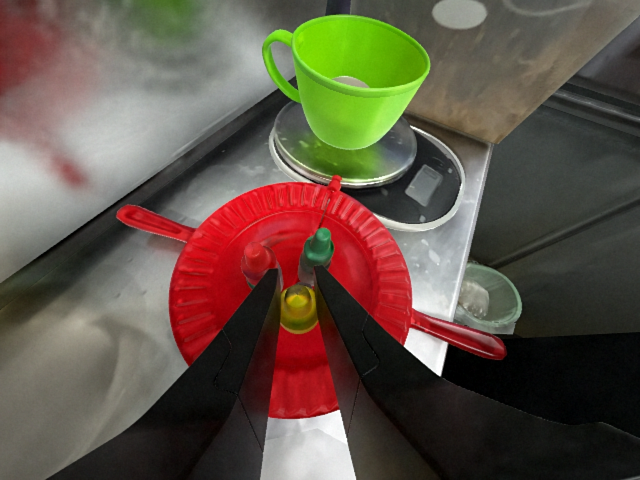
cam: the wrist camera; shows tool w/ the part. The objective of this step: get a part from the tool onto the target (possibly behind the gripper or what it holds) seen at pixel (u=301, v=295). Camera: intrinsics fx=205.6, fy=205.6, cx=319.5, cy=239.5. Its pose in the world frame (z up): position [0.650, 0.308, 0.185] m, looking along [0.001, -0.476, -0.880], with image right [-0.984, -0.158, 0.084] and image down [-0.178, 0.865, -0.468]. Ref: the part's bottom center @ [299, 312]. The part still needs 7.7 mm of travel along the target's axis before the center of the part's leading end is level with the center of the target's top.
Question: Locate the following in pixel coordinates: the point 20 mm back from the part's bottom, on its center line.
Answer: [298, 302]

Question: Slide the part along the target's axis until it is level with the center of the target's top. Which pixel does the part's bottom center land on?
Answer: [299, 314]

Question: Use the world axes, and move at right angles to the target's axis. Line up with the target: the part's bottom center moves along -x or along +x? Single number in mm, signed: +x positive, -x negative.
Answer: 1

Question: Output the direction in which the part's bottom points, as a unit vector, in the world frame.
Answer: [-0.02, 0.03, -1.00]

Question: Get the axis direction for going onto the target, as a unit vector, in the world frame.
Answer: [0.00, 0.00, -1.00]

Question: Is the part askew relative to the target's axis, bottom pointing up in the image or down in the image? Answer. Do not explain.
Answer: down

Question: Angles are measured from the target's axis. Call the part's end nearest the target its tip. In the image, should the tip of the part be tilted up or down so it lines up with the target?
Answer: up

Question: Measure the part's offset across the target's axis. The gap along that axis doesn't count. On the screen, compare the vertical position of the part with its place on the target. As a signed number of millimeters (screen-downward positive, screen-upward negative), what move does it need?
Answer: -10 mm

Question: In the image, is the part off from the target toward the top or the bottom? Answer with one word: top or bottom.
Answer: bottom
